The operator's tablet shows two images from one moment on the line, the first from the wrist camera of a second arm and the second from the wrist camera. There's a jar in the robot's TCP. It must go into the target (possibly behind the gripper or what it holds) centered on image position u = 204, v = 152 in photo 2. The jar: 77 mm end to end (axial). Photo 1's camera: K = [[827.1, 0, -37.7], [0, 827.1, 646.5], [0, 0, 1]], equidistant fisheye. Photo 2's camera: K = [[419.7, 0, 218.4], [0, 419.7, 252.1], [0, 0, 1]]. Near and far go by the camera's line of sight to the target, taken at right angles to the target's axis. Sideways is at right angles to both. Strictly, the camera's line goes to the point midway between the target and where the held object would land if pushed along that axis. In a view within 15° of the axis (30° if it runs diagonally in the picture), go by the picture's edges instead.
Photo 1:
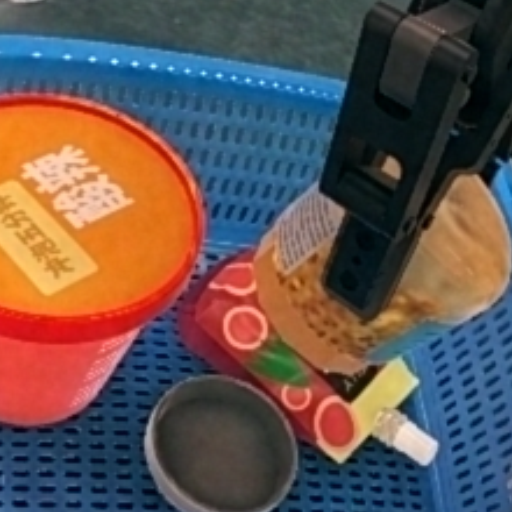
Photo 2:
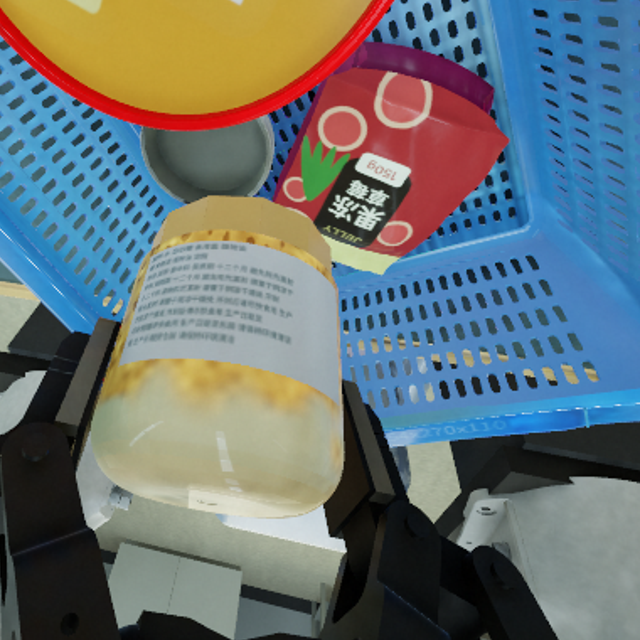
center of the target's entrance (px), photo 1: [226, 443]
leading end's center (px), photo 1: [320, 299]
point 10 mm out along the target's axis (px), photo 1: [233, 433]
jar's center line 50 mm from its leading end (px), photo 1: [406, 238]
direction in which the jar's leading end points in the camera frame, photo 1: [-0.25, 0.10, 0.96]
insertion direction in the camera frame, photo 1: [-0.01, 0.18, 0.98]
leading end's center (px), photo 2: [240, 257]
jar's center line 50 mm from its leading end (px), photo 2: [221, 395]
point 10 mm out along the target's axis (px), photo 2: [200, 161]
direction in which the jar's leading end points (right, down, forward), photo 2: [0.14, -0.79, 0.60]
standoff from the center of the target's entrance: 79.7 mm
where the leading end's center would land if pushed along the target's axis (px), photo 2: [265, 160]
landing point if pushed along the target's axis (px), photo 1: [254, 393]
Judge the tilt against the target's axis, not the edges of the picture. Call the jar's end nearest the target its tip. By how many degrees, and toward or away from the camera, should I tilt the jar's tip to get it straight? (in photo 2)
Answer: 13 degrees, away from the camera.
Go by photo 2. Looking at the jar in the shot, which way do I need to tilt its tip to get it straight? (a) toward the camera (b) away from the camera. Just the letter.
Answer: b
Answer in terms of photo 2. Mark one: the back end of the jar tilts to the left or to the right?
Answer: right
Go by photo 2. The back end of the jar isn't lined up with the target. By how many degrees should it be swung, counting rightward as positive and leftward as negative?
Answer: -7°
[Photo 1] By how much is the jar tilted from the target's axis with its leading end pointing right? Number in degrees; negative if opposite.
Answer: -14
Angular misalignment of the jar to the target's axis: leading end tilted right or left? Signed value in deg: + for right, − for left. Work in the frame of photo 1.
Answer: -14
